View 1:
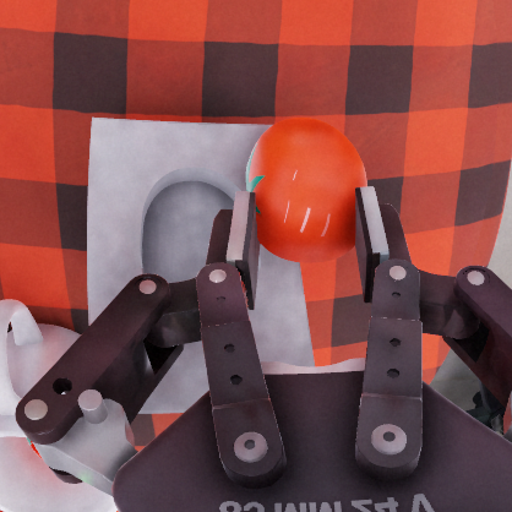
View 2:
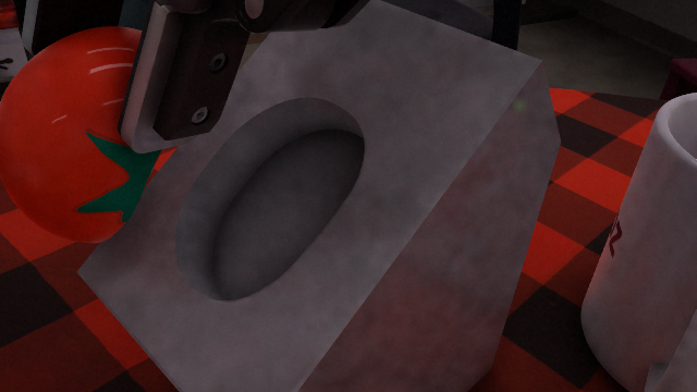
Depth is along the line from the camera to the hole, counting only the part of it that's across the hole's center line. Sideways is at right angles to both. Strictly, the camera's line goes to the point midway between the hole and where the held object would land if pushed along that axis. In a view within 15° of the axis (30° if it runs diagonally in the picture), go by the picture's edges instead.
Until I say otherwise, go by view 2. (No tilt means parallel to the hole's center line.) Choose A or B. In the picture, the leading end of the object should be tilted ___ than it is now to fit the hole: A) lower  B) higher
A
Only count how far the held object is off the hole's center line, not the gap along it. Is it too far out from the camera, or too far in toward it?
Too far out from the camera, 38 mm.
